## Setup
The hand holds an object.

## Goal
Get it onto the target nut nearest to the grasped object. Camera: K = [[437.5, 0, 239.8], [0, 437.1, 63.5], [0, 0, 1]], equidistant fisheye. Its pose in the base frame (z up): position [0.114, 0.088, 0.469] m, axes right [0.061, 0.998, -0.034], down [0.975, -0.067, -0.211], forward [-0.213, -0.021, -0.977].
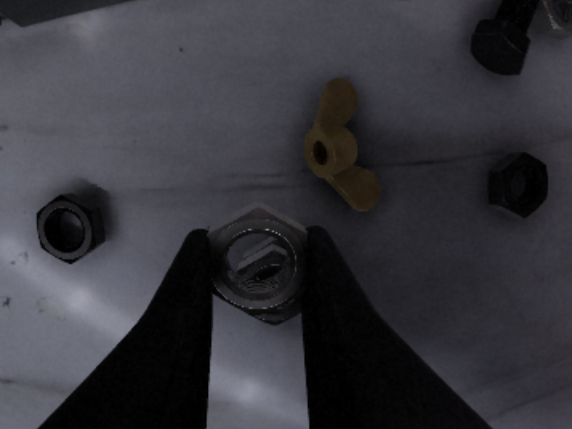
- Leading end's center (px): [257, 251]
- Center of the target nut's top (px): [274, 289]
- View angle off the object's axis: 15°

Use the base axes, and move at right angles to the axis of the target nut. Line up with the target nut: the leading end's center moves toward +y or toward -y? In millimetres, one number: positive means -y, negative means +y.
-4.4

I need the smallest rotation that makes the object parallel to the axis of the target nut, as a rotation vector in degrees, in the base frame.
[1, -3, 0]

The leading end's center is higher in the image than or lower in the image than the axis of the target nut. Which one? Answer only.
Higher

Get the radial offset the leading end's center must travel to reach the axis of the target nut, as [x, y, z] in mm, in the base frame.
[19.4, 4.4, 0.0]

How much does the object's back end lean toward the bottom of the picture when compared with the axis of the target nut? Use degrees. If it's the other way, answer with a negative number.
3
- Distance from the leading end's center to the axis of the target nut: 19.9 mm
